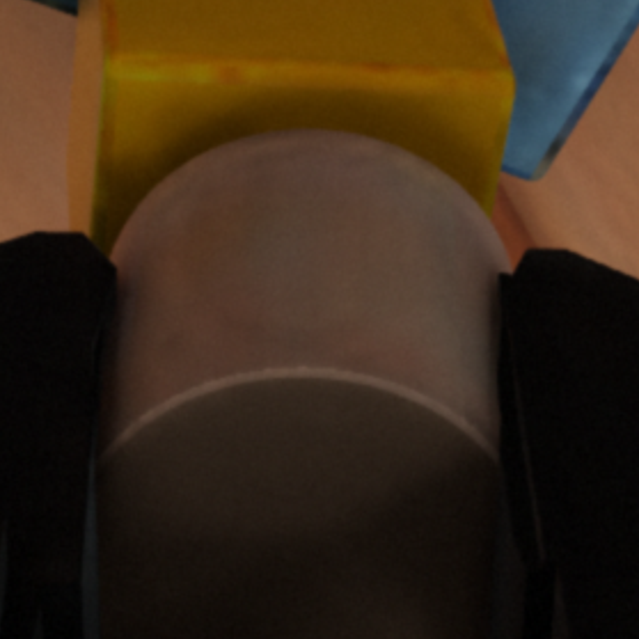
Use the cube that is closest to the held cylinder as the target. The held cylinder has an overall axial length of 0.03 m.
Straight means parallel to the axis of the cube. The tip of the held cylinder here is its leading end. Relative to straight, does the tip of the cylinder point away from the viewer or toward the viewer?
away
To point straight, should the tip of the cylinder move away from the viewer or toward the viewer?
toward
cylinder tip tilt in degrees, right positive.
5.9
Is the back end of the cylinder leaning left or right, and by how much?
Left, 5.9°
